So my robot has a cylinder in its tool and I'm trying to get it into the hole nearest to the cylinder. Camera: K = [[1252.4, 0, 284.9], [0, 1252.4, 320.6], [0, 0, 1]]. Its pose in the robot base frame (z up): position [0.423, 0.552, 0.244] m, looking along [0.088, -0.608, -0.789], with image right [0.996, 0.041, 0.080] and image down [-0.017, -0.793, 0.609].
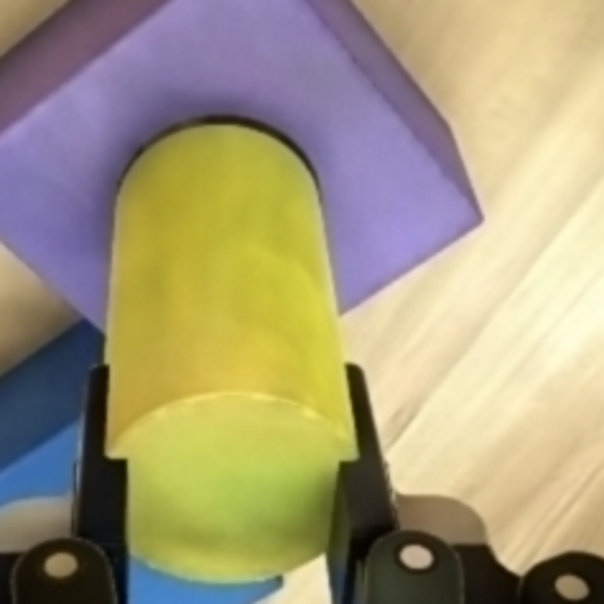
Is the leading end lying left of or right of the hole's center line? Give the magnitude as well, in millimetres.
Left, 0.3 mm

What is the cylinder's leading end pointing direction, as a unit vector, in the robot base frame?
[0.01, 0.00, -1.00]

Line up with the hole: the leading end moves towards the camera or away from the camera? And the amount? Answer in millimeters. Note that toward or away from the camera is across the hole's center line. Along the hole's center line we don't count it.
Away, 1.8 mm

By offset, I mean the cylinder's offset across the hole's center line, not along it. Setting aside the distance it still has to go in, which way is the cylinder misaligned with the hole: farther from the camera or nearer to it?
Nearer

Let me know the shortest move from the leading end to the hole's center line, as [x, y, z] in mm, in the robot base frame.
[0.4, -1.7, 0.0]

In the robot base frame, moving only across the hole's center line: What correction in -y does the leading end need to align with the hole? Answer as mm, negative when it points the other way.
1.7

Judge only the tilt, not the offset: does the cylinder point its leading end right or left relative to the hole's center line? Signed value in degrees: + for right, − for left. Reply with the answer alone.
1

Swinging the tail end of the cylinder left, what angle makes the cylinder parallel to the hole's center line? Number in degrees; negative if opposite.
-1

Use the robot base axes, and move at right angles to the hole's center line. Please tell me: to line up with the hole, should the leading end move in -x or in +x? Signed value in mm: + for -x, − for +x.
-0.4

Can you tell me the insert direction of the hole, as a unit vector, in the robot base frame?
[0.00, 0.00, -1.00]
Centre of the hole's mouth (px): (219, 205)
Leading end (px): (218, 212)
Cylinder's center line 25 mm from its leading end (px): (221, 290)
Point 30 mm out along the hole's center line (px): (225, 298)
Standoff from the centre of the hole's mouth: 5.0 mm
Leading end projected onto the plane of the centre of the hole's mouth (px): (217, 198)
